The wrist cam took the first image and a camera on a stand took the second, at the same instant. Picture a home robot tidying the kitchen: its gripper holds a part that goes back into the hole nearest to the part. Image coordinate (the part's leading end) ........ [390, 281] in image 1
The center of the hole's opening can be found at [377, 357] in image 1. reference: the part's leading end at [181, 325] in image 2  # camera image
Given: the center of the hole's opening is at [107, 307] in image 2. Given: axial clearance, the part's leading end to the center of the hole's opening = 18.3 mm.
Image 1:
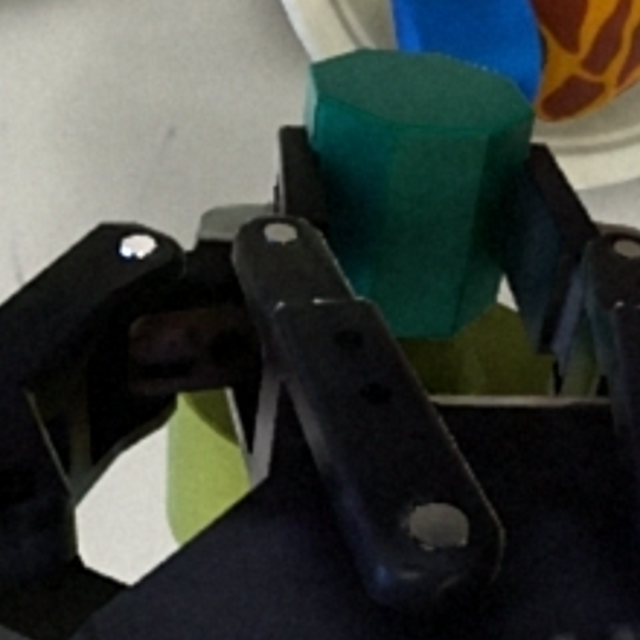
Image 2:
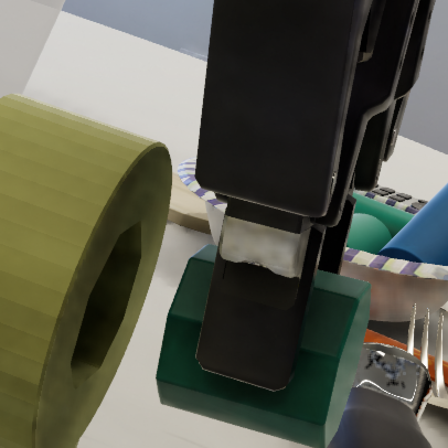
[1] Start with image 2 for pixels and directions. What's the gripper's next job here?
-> Swing the part's back end 5° toward the bottom of the picture and 2° further from the camera, pivoting on its leading end. Shift the part 2.2 mm toward the bottom of the picture. Then push it straight in.
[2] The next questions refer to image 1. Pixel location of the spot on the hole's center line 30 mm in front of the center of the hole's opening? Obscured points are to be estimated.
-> [397, 220]
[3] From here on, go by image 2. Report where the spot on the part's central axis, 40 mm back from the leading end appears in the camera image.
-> [347, 369]
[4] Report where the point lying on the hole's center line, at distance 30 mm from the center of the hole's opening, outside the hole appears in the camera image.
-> [225, 351]
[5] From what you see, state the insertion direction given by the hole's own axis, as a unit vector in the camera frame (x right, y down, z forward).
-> [-0.92, -0.33, 0.23]
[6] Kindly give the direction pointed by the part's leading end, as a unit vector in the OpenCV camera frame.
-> [-0.93, -0.24, 0.26]
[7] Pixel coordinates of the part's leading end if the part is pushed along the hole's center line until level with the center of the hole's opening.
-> [110, 298]
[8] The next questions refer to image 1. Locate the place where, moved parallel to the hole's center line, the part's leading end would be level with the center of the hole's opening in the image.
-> [378, 363]
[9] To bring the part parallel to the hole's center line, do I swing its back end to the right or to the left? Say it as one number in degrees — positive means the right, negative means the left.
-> -1
